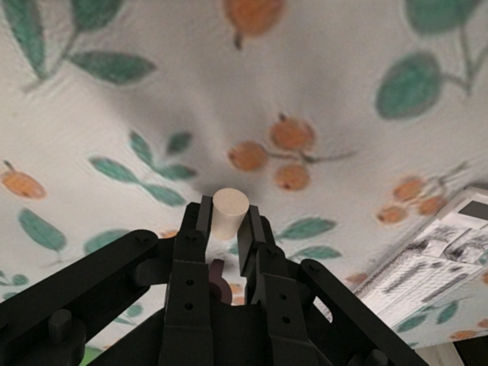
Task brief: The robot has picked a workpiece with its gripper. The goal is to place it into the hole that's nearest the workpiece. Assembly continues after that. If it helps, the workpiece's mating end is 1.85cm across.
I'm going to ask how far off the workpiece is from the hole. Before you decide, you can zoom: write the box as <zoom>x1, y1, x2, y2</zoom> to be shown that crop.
<zoom>90, 170, 260, 340</zoom>
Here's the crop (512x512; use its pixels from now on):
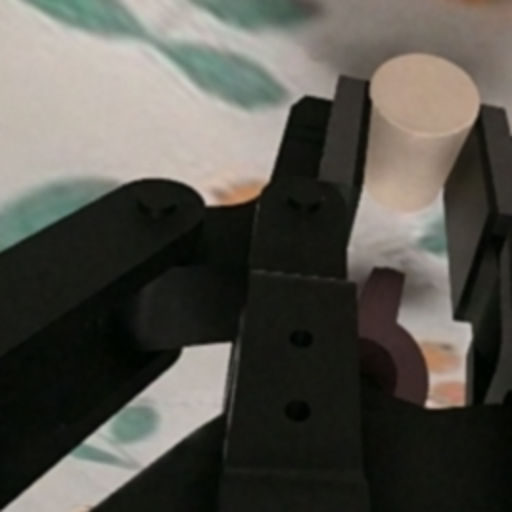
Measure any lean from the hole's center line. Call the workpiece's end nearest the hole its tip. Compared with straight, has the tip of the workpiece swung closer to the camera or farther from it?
farther
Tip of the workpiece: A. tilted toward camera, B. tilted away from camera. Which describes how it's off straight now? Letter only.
B
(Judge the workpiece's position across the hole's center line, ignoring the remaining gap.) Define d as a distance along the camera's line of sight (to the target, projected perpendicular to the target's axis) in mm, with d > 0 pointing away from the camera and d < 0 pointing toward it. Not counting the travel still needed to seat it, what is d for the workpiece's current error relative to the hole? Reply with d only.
13.6
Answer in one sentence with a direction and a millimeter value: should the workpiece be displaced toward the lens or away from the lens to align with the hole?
It should be displaced 13.6 mm toward the lens.
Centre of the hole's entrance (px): [355, 375]
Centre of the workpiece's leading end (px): [401, 180]
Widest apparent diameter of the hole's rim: 85 px
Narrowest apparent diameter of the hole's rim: 81 px
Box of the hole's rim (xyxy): [312, 336, 397, 418]
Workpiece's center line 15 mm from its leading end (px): [414, 133]
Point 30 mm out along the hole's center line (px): [373, 305]
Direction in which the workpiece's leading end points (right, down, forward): [-0.21, 0.71, 0.67]
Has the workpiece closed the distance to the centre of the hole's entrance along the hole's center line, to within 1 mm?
No
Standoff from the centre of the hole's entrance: 54.6 mm
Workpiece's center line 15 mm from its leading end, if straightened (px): [414, 130]
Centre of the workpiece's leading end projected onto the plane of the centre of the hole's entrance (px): [365, 322]
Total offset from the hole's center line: 13.6 mm
